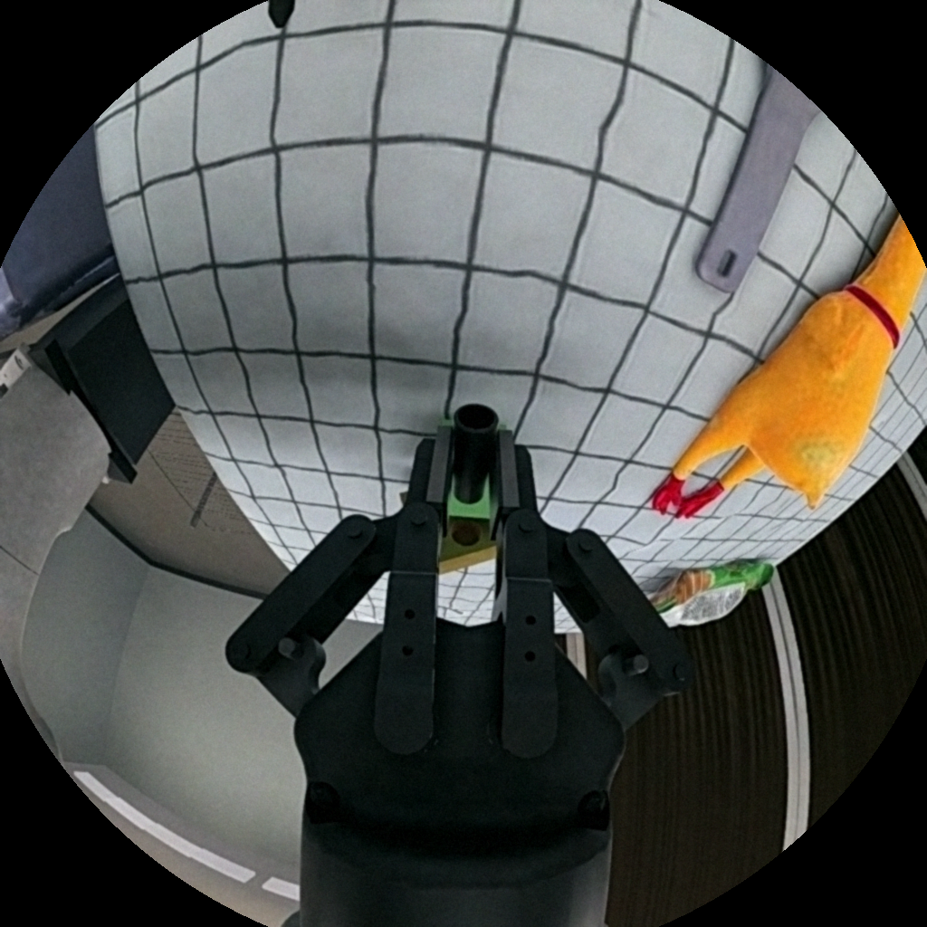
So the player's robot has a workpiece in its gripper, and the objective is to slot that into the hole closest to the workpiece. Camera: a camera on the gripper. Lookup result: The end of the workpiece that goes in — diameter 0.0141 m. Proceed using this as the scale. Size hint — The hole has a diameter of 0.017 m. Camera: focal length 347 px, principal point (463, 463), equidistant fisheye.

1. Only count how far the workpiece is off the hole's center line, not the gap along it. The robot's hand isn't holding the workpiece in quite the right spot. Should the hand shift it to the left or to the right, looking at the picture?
It should shift it to the right.
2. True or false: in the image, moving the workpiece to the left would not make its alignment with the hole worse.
False
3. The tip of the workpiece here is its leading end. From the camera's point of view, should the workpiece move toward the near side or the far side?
Toward the far side.
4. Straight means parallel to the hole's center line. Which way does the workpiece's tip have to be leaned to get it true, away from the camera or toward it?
Away
